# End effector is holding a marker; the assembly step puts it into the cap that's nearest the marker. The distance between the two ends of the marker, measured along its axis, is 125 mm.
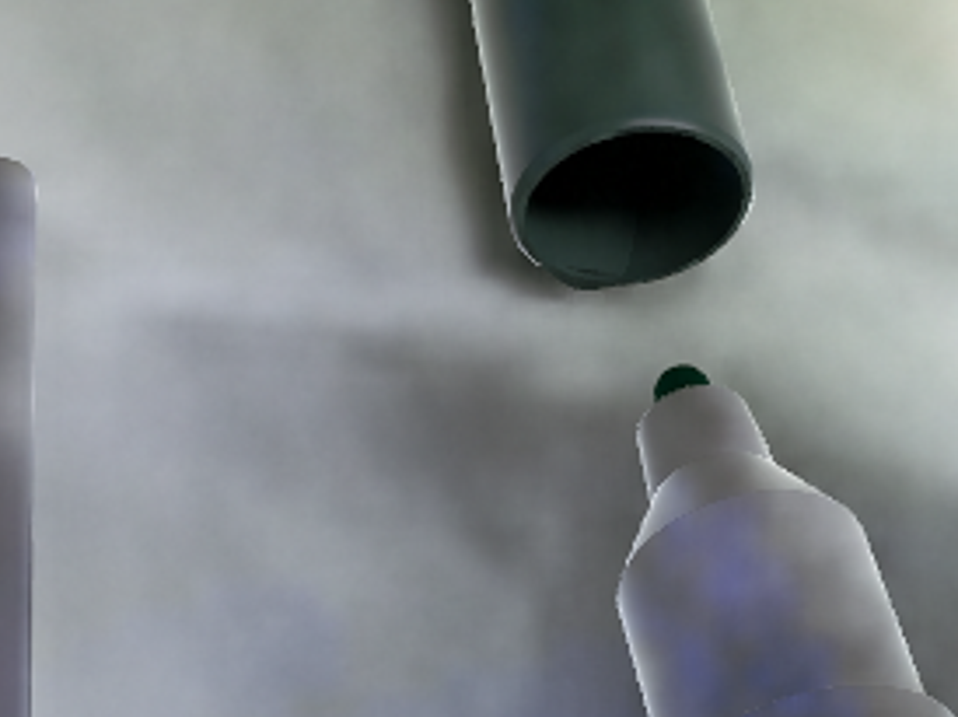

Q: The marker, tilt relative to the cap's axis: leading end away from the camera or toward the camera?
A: Away
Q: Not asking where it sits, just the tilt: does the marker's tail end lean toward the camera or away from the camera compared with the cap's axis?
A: Toward
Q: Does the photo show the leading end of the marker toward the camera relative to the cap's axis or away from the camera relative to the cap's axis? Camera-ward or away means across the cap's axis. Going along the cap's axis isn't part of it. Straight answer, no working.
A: Toward
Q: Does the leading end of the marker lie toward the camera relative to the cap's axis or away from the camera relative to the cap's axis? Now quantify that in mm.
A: Toward, 3.2 mm
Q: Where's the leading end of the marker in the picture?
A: [676, 374]
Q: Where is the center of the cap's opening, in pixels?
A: [634, 209]
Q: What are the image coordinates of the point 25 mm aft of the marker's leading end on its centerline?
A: [783, 699]
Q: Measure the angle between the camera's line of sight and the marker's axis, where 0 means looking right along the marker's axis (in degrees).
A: 50°
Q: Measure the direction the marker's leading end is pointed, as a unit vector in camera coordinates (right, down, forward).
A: [-0.22, -0.72, 0.66]
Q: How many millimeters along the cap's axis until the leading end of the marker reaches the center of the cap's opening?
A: 16.8 mm
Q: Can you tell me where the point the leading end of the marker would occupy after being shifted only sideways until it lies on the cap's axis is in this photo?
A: [677, 404]
